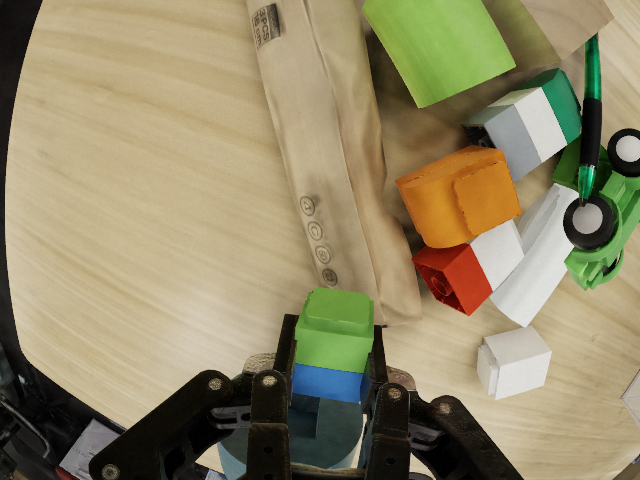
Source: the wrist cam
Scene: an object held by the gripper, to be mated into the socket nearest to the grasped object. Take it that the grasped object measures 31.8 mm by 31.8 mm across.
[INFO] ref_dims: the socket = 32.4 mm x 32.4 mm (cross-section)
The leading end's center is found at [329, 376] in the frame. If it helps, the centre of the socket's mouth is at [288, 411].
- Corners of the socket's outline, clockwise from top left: [263, 386], [320, 393], [316, 438], [251, 429]
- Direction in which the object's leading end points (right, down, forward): [-0.08, 0.94, 0.33]
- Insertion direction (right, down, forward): [-0.09, 0.94, 0.33]
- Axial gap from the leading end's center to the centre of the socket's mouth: 23.2 mm
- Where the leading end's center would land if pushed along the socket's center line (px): [324, 406]
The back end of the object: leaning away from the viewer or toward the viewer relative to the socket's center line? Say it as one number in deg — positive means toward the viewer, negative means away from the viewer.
0
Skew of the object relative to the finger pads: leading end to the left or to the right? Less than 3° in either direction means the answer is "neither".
neither
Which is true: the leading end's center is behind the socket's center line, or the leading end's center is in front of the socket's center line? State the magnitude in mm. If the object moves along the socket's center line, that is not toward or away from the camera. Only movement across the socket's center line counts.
Behind, 6.7 mm
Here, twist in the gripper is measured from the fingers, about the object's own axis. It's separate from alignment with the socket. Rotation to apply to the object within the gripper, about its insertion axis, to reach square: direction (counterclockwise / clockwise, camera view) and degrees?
counterclockwise, 5°
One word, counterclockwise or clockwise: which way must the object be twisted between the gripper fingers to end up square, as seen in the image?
counterclockwise
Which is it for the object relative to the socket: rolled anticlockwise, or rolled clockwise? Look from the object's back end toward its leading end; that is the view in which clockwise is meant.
Clockwise
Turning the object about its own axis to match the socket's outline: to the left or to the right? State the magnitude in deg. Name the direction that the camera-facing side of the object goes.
Right, 5°
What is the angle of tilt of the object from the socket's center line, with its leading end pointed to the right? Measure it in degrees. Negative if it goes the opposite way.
1
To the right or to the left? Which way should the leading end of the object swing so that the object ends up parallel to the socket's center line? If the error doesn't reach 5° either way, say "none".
none
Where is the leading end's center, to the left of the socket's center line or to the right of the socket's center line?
Right
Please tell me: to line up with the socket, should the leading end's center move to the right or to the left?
Left
